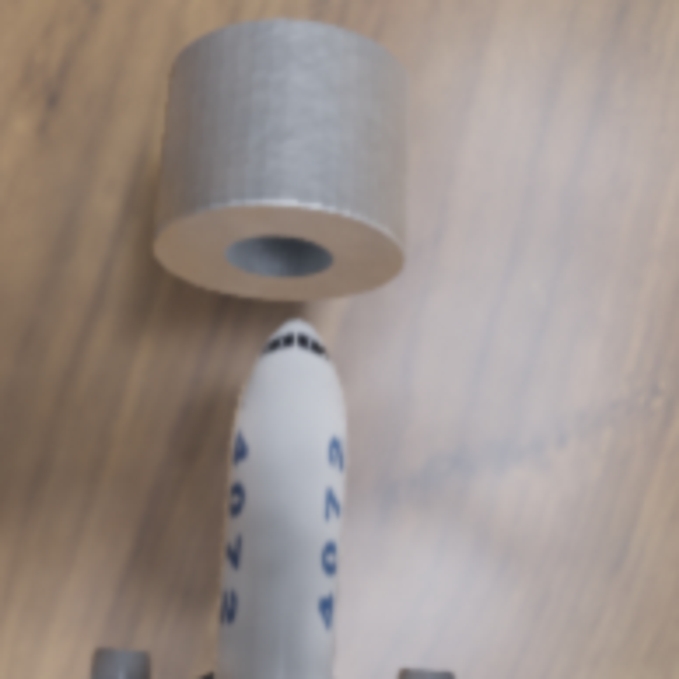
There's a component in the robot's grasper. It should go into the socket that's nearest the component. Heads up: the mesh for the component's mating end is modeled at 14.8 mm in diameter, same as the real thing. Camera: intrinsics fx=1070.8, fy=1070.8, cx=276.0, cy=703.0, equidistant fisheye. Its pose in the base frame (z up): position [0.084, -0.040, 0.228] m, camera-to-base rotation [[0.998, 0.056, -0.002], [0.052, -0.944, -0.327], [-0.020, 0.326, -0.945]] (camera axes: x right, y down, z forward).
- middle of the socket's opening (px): [278, 257]
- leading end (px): [297, 319]
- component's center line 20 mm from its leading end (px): [288, 451]
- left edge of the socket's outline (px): [224, 255]
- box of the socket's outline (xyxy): [224, 236, 333, 277]
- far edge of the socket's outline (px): [278, 277]
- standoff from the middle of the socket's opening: 10 mm
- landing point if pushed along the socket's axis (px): [301, 257]
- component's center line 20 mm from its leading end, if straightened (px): [290, 451]
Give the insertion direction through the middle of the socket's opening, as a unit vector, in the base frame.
[0.00, 0.95, -0.31]
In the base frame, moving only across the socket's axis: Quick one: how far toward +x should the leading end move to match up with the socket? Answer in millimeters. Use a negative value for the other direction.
-3
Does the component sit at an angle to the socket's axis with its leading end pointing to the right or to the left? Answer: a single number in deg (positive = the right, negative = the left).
0.6
